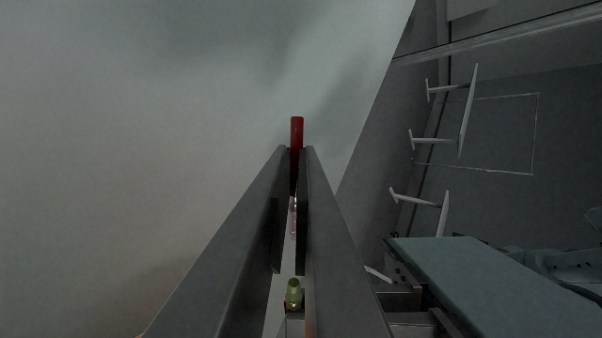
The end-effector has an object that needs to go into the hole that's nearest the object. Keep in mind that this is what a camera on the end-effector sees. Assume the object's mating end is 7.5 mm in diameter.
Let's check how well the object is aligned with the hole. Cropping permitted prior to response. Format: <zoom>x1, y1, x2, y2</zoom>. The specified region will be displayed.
<zoom>220, 178, 380, 338</zoom>
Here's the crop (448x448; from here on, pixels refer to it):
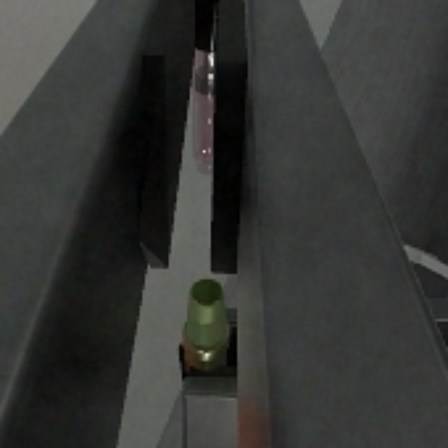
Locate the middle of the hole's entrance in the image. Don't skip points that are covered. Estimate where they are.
(206, 291)
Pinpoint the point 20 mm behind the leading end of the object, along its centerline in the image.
(210, 85)
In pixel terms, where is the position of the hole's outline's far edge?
(206, 279)
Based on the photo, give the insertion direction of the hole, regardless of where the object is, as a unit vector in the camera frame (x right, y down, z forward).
[-0.02, 0.99, 0.16]
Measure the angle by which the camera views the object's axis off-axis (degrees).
50
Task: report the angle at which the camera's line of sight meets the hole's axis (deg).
48
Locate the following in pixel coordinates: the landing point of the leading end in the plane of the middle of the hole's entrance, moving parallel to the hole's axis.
(206, 297)
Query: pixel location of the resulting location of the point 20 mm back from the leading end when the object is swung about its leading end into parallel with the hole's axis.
(209, 79)
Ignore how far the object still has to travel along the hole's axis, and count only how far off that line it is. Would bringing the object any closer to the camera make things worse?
Yes
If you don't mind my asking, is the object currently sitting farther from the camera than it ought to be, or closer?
closer
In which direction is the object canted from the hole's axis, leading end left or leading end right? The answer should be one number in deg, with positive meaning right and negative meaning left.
-1
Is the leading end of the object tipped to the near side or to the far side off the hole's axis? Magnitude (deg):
9° to the far side
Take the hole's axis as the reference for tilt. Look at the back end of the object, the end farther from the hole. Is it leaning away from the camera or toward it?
Toward it
